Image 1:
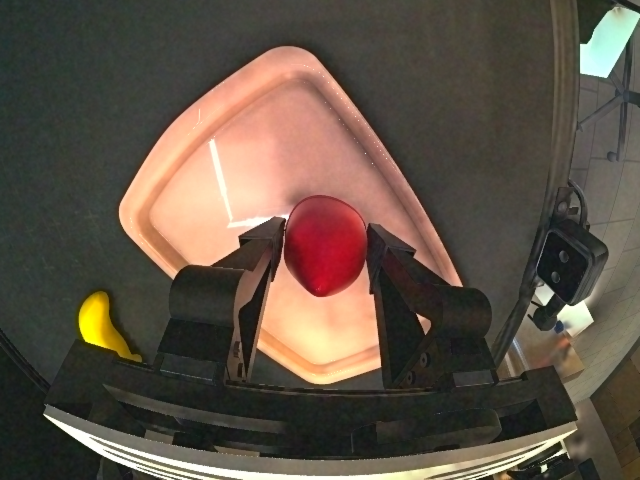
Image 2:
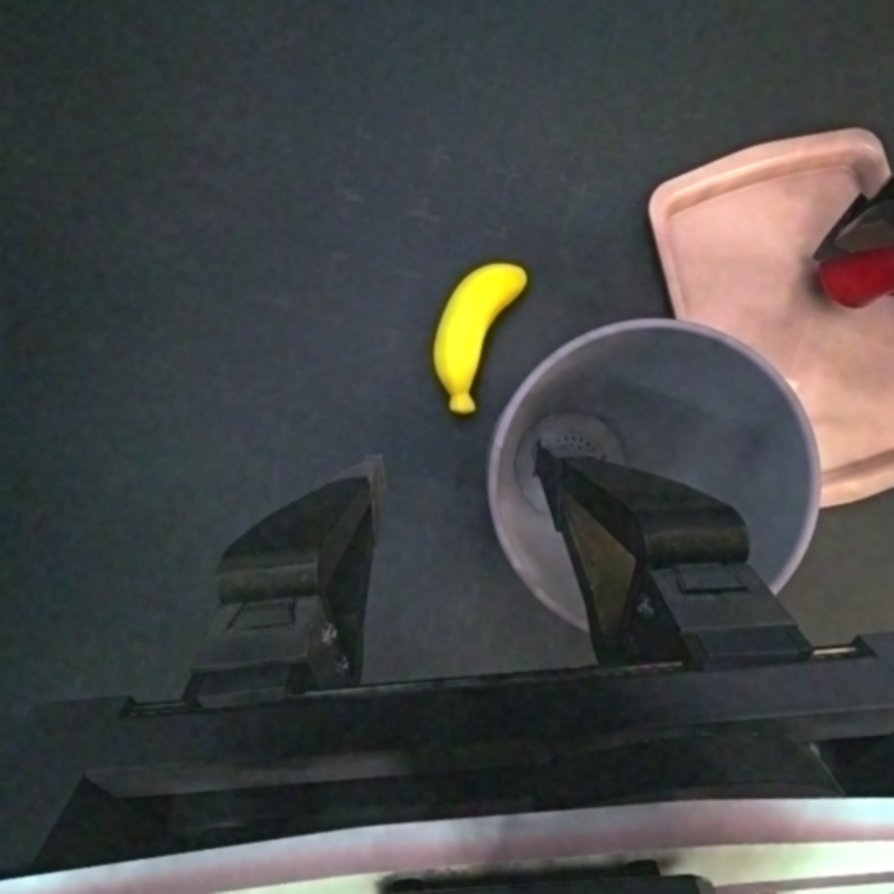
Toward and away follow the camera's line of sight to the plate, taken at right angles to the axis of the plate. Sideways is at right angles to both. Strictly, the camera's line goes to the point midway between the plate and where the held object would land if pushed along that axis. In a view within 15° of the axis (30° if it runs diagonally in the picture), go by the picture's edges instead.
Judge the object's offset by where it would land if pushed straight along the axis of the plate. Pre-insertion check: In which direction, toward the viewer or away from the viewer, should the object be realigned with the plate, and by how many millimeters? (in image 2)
Toward the viewer, 25.8 mm
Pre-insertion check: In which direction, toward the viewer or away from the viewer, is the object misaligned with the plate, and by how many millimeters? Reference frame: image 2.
Away from the viewer, 25.8 mm
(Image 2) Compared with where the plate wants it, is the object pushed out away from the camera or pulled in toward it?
Pushed out
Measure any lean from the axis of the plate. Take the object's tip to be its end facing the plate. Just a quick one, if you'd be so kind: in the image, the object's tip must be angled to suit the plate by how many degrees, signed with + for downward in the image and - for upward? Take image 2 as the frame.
-4°
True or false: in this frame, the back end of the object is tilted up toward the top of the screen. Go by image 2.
True
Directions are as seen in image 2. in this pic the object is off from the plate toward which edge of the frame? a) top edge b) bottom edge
a
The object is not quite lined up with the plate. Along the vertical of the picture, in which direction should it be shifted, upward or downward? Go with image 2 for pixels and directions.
Downward
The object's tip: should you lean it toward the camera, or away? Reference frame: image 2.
away
